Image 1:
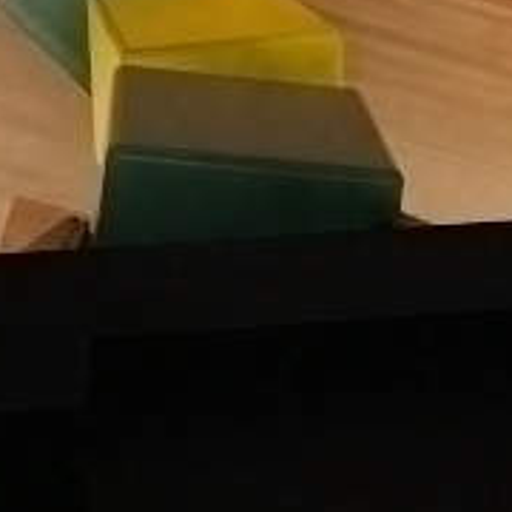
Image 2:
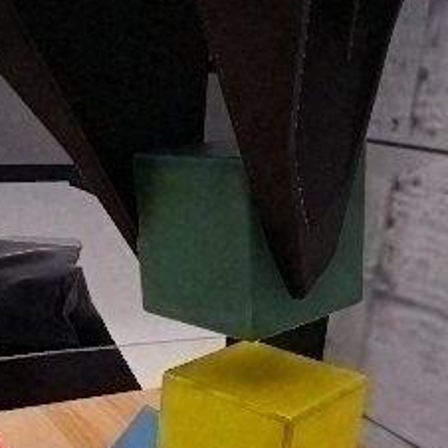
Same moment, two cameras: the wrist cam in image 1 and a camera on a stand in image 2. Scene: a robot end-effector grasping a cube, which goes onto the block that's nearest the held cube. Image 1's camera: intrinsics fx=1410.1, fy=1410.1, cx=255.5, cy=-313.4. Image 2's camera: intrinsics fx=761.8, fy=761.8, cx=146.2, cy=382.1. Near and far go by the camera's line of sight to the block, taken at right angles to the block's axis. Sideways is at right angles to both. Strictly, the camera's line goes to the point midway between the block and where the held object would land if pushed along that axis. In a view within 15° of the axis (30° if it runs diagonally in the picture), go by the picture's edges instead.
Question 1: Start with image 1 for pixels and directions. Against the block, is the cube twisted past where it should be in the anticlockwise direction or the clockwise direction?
clockwise
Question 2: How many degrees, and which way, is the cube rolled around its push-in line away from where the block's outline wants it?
10° clockwise.
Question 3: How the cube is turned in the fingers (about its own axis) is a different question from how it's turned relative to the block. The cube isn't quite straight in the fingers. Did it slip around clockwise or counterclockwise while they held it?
It slipped around clockwise, 9 degrees.
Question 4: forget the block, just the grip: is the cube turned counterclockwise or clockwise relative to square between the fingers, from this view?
clockwise
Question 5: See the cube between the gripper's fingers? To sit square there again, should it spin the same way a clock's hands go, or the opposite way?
It should spin the opposite way to a clock's hands, by 9°.
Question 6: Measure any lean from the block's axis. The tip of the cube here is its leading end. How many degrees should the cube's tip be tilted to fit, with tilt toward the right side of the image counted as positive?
-8°
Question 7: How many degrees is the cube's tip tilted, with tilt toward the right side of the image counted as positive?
8°
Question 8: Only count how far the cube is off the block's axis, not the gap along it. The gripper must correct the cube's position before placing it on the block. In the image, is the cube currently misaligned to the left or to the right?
To the left
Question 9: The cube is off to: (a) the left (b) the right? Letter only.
a
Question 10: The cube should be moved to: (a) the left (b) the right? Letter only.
b
